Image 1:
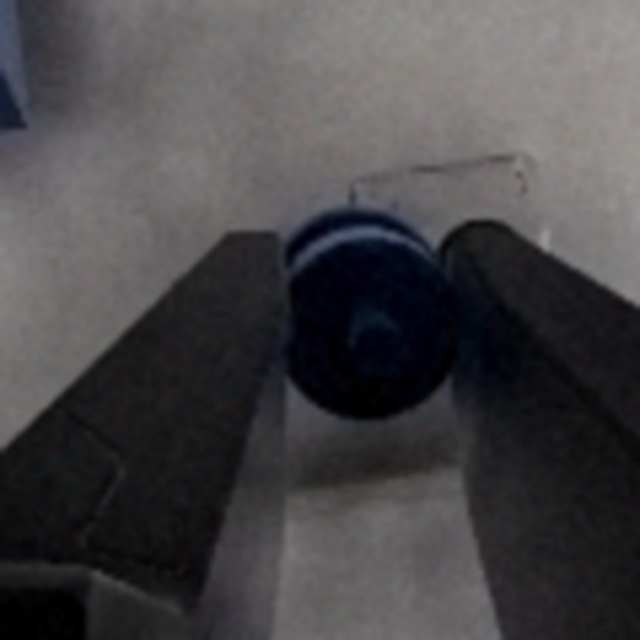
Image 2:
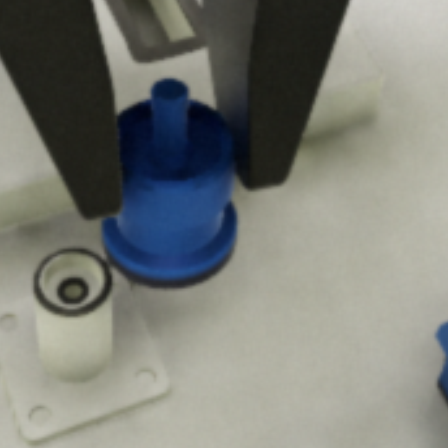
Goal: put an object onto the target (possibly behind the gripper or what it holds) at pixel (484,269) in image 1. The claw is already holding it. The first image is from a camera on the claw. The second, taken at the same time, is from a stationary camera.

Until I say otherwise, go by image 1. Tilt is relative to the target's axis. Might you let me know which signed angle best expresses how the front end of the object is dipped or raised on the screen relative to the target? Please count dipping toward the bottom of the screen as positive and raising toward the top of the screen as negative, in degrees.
-6.3°
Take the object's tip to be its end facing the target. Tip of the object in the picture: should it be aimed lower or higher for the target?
lower
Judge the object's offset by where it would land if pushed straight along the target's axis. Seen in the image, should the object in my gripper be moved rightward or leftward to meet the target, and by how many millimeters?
Rightward, 11 mm
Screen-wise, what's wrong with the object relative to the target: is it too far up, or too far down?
It's too far down on the screen.
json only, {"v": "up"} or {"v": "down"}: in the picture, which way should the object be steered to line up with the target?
{"v": "up"}
